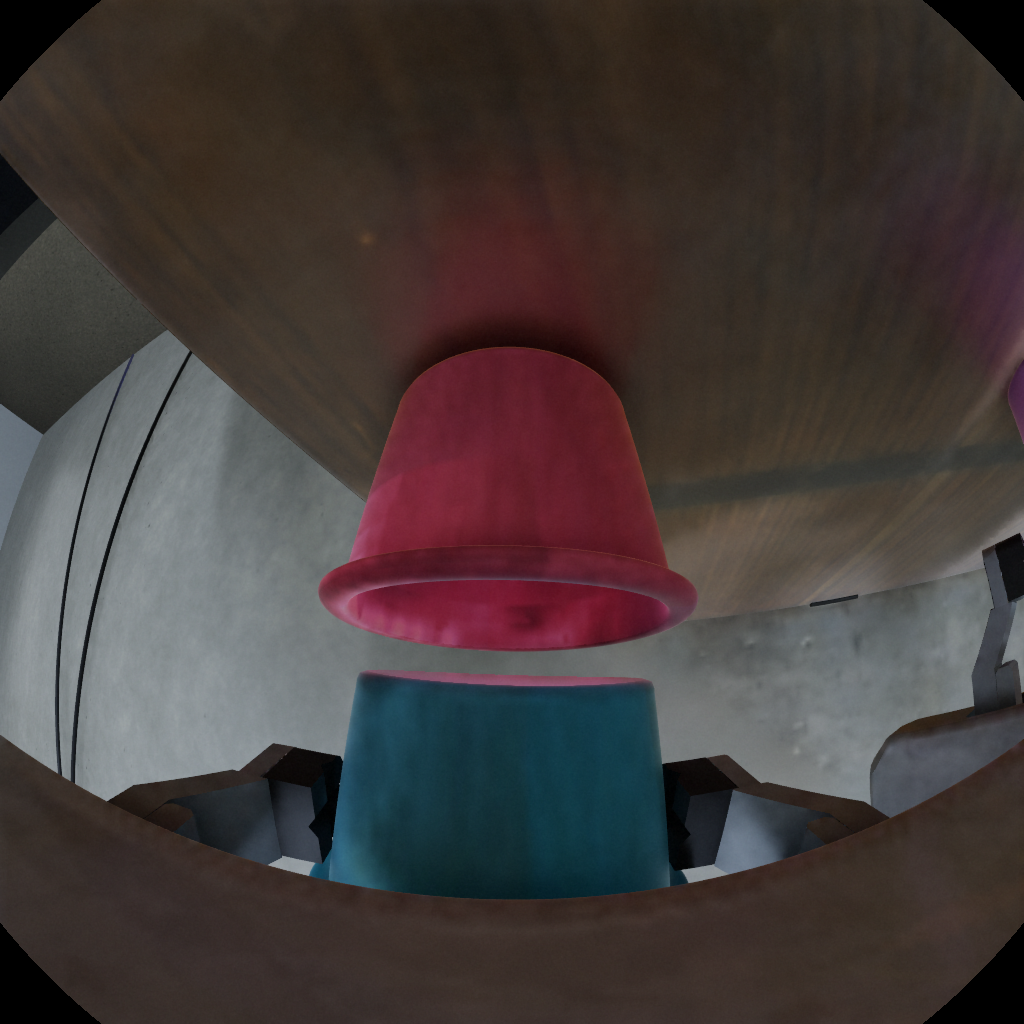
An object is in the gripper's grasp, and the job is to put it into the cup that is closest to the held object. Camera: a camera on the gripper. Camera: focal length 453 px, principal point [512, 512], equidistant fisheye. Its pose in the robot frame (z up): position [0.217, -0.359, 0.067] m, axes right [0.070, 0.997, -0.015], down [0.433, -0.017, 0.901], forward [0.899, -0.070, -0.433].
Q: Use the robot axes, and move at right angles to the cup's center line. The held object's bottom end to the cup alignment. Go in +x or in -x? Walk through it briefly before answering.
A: Move right ≈ 0.1 mm, along [0.08, 1.00, 0.00]
Move away from the camera ≈ -4.7 mm, along [1.00, -0.08, 0.00]
x: 0.1 × 0.08 + -4.7 × 1.0 = -4.7 mm
=> -x

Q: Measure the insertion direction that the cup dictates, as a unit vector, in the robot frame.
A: [0.00, 0.00, -1.00]

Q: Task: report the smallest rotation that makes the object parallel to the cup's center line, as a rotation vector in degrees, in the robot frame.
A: [-1, -7, 0]

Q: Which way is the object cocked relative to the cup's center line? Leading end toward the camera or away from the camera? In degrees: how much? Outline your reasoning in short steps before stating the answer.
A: Leading end at [505, 678]
30 mm back along its center line: [501, 822]
If it were straight, that would be at [503, 827]
The difference has a component of 4.0 px away from the camera
At about 1.16 px/mm, that's 4.0 / 1.16 = 3.4 mm
Its back end leans asin(3.4 / 30) = 7° that way, so its leading end points toward the camera
=> 7° toward

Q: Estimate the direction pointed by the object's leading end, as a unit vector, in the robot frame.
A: [-0.11, 0.02, -0.99]

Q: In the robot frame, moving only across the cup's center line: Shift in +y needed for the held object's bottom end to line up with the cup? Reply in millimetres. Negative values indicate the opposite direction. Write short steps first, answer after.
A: Move right ≈ 0.1 mm, along [0.08, 1.00, 0.00]
Move away from the camera ≈ -4.7 mm, along [1.00, -0.08, 0.00]
y: 0.1 × 1.0 + -4.7 × -0.08 = 0.5 mm
=> 0.5

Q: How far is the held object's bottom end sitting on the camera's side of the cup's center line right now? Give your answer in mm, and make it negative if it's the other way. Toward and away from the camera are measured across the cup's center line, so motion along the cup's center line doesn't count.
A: -4.7

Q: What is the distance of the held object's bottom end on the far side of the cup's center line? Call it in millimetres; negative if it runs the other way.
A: 4.7

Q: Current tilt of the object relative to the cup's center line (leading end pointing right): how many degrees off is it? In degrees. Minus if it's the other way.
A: 1

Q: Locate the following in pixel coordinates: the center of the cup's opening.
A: [507, 627]

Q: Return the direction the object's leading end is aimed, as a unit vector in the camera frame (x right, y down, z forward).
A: [0.03, -0.94, 0.33]

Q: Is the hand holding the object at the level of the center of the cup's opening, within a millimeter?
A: No

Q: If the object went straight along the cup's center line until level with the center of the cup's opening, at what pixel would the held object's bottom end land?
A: [506, 631]

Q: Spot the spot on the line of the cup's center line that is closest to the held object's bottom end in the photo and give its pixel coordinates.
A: [506, 676]
